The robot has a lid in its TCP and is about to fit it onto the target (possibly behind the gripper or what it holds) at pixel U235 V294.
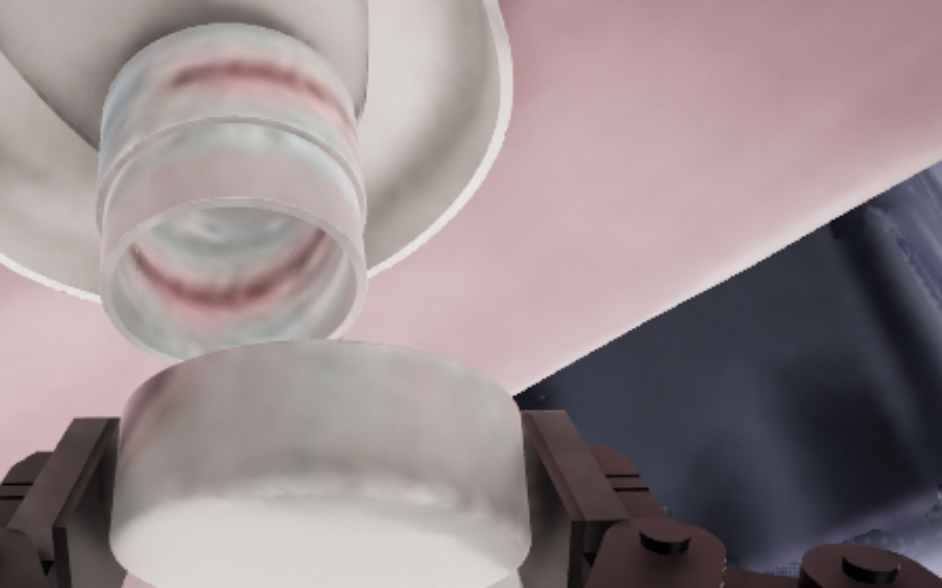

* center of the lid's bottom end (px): (320, 430)
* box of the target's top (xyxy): [101, 198, 367, 372]
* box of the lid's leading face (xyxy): [120, 337, 520, 497]
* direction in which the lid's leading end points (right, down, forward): [0.00, -0.89, 0.45]
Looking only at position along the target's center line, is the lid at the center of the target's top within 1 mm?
no
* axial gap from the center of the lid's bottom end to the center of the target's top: 36.7 mm
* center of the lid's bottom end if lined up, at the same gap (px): (241, 482)
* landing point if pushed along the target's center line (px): (304, 239)
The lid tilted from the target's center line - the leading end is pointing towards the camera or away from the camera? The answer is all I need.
towards
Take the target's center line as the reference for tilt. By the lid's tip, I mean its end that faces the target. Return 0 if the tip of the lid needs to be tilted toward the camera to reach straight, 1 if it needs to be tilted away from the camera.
1
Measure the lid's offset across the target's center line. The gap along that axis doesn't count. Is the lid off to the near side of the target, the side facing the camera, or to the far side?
near
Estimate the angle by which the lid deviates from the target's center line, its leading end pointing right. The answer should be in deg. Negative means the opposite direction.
4
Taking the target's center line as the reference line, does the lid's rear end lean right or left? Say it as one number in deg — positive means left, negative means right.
4
